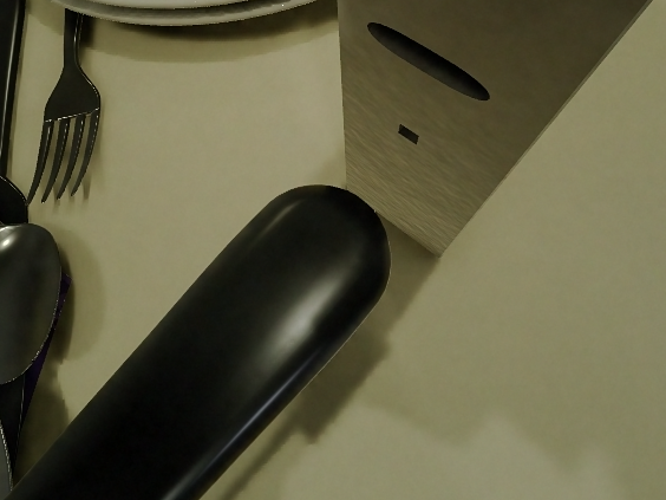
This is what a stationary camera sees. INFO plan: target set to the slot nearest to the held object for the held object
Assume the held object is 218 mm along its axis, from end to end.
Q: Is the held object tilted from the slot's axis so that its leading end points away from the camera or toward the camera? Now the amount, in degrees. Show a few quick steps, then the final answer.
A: Leading end at (363, 200)
30 mm back along its center line: (217, 369)
If it were straight, that would be at (227, 374)
The difference has a component of 4.8 px toward the camera
At about 1.45 px/mm, that's 4.8 / 1.45 = 3.3 mm
Its back end leans asin(3.3 / 30) = 6° that way, so its leading end points away from the camera
Final answer: away, 6 deg

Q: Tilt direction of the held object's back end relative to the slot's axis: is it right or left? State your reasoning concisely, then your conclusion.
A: Leading end at (363, 200)
30 mm back along its center line: (217, 369)
If it were straight, that would be at (227, 374)
The difference has a component of 11.4 px left
At about 7.85 px/mm, that's 11.4 / 7.85 = 1.5 mm
Its back end leans asin(1.5 / 30) = 3° that way, so its leading end points right
Final answer: left

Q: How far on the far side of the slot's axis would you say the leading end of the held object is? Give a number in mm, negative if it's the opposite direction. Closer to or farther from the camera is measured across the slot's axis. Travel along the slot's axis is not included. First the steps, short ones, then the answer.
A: Leading end at (363, 200), slot at (425, 60)
Gap along the axis ≈ 24.0 mm
Pushed straight in, it lands at (449, 90)
Its miss has a component of 9.0 px away from the camera
Scale that way ≈ 3.11 px/mm
Offset = 9.0 / 3.11 = 2.9 mm
Final answer: 2.9
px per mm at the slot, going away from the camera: 3.2
